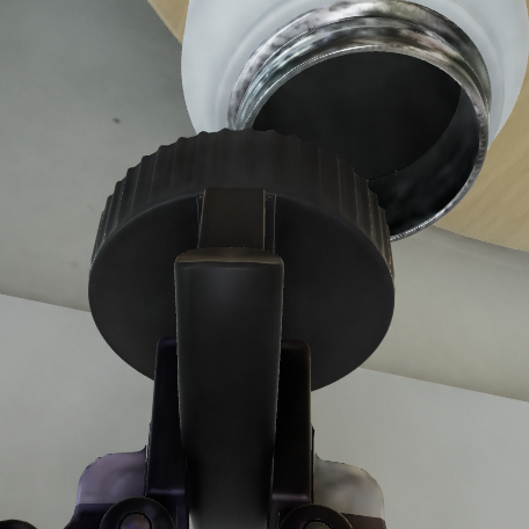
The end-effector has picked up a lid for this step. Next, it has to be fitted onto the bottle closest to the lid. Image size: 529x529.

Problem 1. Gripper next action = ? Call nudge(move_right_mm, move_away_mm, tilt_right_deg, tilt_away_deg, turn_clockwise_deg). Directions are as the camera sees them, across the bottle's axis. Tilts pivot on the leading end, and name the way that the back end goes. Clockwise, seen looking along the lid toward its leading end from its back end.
nudge(28.7, -13.3, 0, 0, 0)
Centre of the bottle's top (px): (360, 158)
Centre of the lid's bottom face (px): (241, 249)
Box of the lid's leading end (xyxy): [99, 126, 388, 343]
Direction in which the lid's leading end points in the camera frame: [0.08, -0.73, 0.68]
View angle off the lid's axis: 42°
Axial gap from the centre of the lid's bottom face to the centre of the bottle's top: 14.6 mm
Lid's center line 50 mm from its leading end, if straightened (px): (234, 421)
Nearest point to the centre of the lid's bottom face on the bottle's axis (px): (365, 198)
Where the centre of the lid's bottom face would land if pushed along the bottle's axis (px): (243, 210)
